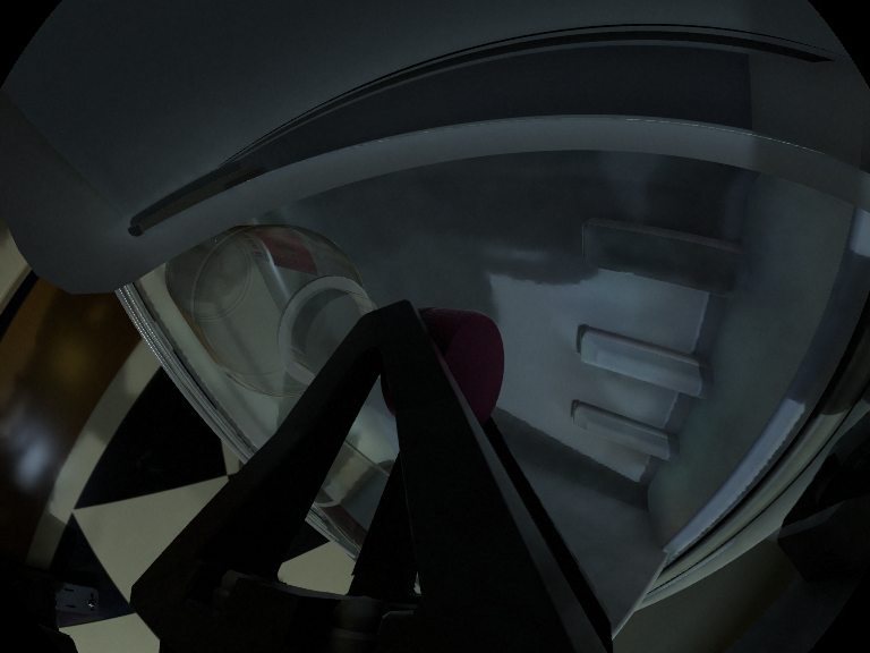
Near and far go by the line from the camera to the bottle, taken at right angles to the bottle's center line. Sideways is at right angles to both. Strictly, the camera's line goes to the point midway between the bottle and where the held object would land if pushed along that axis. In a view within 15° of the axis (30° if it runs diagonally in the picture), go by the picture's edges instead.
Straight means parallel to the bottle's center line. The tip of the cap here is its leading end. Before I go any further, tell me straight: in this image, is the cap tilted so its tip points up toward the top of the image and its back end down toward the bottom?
No
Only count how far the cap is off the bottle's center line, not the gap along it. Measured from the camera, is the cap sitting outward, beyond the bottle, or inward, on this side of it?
Outward
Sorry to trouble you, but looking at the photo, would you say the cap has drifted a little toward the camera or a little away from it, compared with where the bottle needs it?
away
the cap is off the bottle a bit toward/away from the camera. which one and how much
away, 13.1 mm
